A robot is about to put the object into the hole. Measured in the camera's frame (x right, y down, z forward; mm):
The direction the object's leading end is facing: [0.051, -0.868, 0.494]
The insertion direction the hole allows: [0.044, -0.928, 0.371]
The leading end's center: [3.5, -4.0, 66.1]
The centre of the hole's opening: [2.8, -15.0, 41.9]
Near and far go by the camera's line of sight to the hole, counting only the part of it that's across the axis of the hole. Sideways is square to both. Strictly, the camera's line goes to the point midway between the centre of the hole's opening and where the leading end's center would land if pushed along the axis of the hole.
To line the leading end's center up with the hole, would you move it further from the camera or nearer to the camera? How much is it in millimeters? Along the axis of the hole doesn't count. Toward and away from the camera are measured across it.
nearer, 26.6 mm
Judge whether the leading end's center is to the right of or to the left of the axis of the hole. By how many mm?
left, 0.3 mm
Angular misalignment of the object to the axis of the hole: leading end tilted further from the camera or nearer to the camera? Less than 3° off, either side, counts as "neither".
further
